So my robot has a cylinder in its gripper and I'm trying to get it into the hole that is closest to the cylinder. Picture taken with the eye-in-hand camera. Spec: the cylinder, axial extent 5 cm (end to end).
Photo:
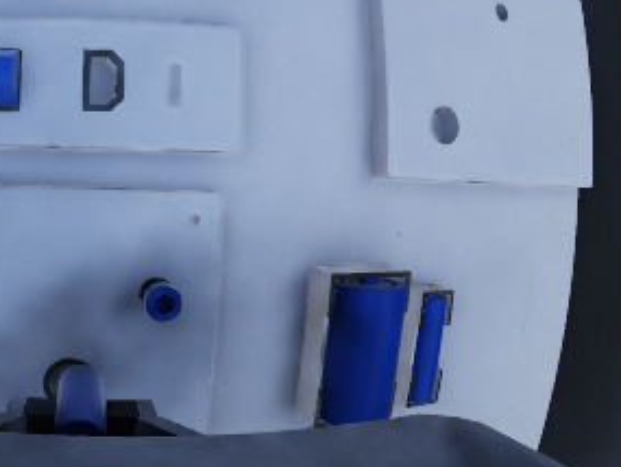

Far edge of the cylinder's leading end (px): (80, 403)
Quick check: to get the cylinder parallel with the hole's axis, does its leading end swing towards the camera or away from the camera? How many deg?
Towards, 1°
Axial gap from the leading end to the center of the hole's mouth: 0.8 cm
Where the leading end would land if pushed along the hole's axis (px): (80, 375)
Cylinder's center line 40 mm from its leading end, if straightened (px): (81, 430)
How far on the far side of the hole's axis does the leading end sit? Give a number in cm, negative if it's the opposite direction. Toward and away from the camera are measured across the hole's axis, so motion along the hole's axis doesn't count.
-0.4
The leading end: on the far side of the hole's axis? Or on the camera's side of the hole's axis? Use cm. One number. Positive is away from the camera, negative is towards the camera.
-0.4
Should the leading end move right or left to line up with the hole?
Left
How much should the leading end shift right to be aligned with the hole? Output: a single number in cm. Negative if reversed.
-0.4
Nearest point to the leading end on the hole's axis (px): (70, 392)
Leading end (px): (80, 383)
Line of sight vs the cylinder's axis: 21°
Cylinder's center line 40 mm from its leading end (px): (80, 429)
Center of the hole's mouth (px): (71, 384)
